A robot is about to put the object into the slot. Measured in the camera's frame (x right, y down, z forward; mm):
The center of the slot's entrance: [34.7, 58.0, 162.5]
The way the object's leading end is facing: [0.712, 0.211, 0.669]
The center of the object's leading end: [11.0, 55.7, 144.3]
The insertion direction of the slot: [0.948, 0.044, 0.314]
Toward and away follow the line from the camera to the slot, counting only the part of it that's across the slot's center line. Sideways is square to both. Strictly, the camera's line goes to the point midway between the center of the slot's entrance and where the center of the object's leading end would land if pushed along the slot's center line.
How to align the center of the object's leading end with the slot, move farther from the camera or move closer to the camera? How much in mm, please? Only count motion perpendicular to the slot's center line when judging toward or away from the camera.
Farther, 10 mm

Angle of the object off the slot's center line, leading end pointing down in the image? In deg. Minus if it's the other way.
1

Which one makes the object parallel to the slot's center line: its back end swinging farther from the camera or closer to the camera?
Farther
